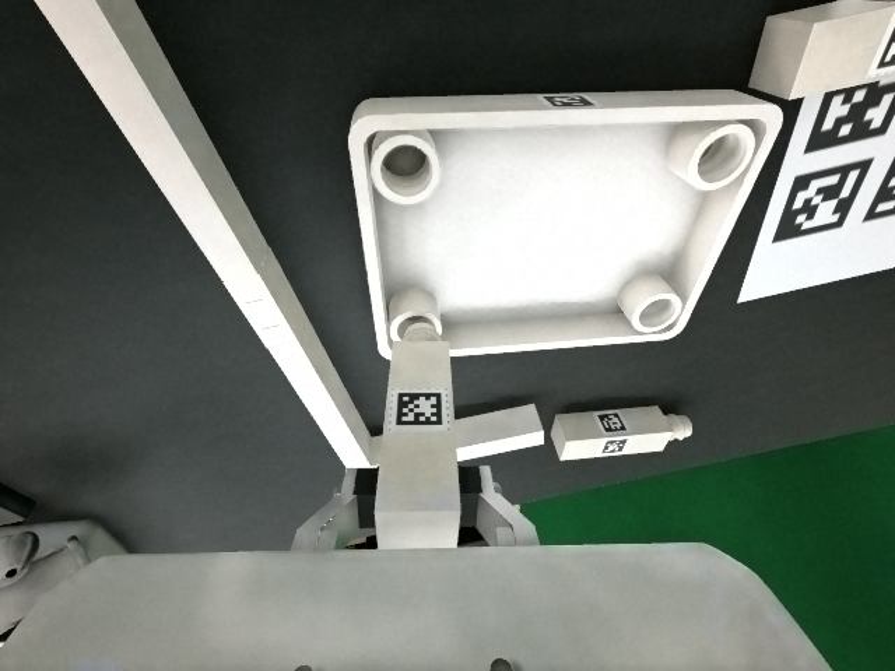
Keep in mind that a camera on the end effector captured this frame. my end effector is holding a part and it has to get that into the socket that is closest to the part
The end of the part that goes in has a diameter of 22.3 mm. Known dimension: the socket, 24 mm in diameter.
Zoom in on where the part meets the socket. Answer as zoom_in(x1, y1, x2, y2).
zoom_in(300, 280, 520, 500)
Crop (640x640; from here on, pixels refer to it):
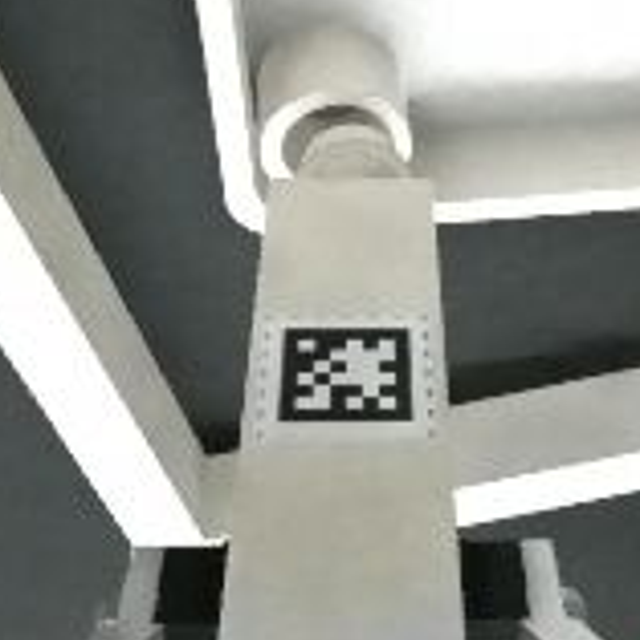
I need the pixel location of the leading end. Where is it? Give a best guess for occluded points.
(351, 161)
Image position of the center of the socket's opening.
(338, 149)
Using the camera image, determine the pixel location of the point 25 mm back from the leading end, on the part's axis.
(350, 237)
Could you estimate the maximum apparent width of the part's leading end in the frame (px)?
97
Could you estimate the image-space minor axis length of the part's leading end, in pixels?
78
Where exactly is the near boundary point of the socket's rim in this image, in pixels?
(333, 105)
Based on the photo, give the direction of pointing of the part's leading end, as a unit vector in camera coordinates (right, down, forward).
[-0.04, -0.58, 0.81]
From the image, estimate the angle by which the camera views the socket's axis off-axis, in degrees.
40.4
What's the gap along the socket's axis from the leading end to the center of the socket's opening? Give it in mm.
8.7 mm
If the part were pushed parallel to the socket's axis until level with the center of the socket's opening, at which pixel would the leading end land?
(349, 135)
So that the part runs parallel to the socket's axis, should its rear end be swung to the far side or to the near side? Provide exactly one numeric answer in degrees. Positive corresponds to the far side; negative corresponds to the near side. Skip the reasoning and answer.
5.5
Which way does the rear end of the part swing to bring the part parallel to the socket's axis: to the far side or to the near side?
Far side
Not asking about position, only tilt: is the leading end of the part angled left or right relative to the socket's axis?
Right
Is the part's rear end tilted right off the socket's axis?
No
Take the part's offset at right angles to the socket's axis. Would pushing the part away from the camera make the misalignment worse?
No
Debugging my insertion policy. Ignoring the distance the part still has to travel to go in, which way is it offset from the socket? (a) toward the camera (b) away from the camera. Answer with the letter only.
a
